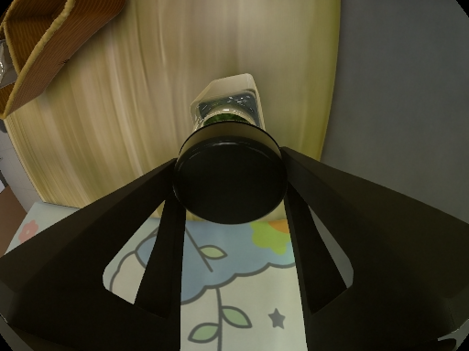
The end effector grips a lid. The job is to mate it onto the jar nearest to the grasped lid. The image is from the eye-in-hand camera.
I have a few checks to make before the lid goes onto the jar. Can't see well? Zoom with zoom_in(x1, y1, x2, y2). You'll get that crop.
zoom_in(140, 90, 330, 280)
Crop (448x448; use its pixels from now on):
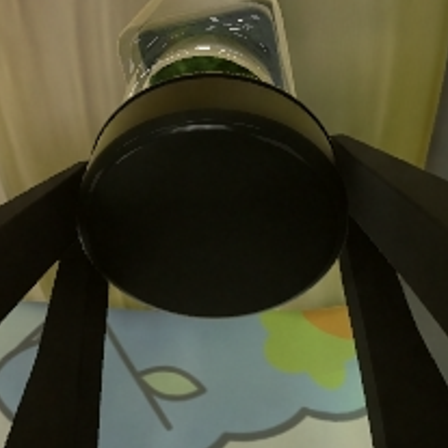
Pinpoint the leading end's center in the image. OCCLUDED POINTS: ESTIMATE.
(213, 187)
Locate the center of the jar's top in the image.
(204, 126)
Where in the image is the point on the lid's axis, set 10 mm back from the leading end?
(212, 226)
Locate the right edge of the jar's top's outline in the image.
(289, 140)
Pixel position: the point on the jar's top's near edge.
(216, 44)
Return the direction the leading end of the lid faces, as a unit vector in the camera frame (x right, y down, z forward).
[0.00, -0.63, 0.78]
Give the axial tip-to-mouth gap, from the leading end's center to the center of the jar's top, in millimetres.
23.1
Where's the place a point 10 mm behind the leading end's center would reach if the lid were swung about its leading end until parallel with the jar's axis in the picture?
(209, 224)
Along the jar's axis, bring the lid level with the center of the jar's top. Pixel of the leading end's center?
(220, 126)
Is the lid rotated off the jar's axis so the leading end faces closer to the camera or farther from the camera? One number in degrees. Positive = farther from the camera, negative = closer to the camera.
-2
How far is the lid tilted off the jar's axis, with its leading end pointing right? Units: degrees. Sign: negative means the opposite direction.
-3
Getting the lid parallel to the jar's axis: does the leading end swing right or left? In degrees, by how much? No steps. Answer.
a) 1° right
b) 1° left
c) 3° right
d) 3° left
c
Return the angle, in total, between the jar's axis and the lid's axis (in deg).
4
